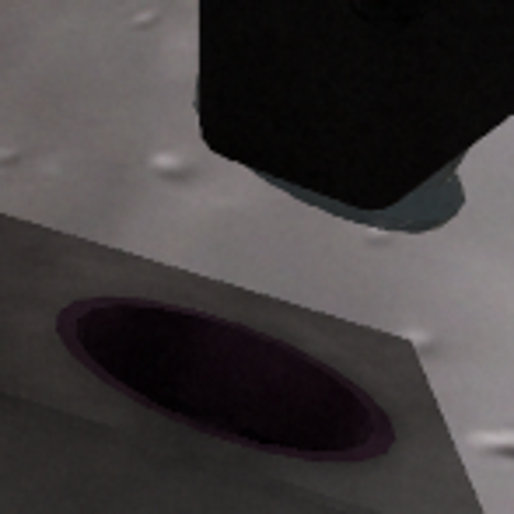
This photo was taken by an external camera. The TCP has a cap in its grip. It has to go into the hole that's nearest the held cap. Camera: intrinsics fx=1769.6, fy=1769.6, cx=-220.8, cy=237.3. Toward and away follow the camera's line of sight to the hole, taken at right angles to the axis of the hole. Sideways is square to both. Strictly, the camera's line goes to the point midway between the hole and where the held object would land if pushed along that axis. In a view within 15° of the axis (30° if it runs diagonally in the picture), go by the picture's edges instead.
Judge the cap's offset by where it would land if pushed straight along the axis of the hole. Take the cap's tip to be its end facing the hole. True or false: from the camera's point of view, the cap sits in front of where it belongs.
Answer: False
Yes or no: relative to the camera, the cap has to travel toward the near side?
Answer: Yes
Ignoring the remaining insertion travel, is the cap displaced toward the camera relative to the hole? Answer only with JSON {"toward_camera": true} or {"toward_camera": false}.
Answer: {"toward_camera": false}
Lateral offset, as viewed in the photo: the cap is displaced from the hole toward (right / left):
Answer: Right
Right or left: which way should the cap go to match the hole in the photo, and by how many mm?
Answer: Left, 0.9 mm
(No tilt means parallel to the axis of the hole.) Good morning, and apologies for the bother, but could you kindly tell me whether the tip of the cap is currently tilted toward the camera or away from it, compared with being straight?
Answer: Away
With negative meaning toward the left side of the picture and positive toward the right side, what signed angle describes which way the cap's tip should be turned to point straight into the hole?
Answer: +8°
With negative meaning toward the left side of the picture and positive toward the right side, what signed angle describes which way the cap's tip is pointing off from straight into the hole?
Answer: -8°
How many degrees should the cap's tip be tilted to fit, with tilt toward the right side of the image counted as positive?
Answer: 8°
